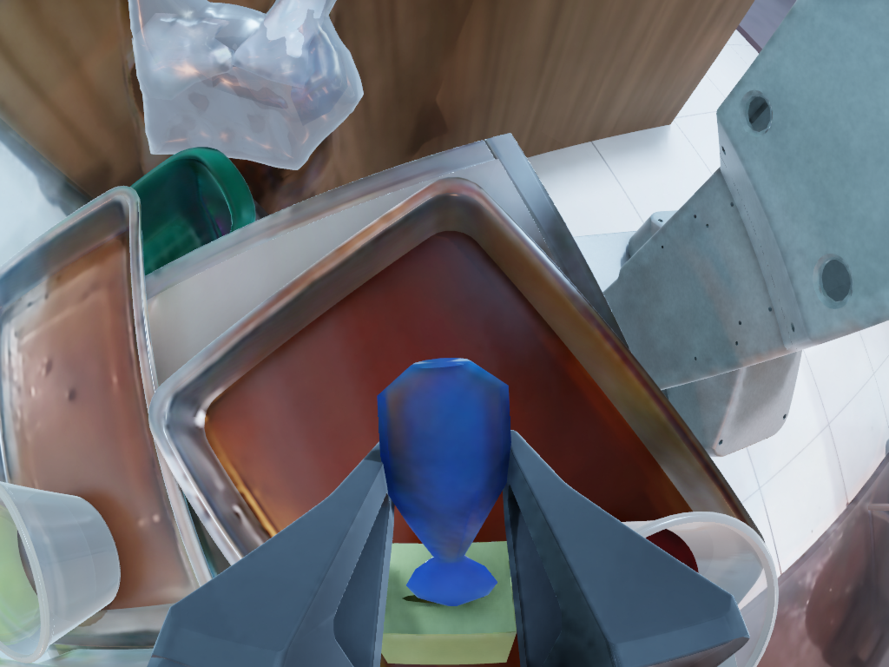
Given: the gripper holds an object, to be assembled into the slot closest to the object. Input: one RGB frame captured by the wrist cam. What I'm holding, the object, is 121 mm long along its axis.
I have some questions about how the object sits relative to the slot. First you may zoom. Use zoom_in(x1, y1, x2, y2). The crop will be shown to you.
zoom_in(280, 367, 580, 667)
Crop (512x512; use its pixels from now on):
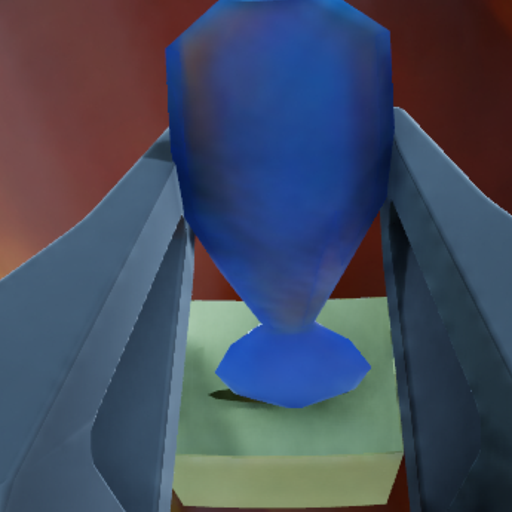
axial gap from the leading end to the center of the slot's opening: 0.1 cm
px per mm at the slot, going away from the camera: 3.6
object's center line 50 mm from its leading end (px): (290, 309)
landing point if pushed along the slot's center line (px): (295, 403)
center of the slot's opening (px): (281, 393)
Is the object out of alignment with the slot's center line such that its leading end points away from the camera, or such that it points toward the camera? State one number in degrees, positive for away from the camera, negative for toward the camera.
1.7
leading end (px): (294, 402)
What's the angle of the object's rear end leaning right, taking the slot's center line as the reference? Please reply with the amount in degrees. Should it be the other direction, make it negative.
0.4
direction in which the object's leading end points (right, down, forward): [0.03, 0.84, 0.54]
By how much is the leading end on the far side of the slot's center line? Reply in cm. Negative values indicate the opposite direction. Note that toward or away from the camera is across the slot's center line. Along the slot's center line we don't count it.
-0.3
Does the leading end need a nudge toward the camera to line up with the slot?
no
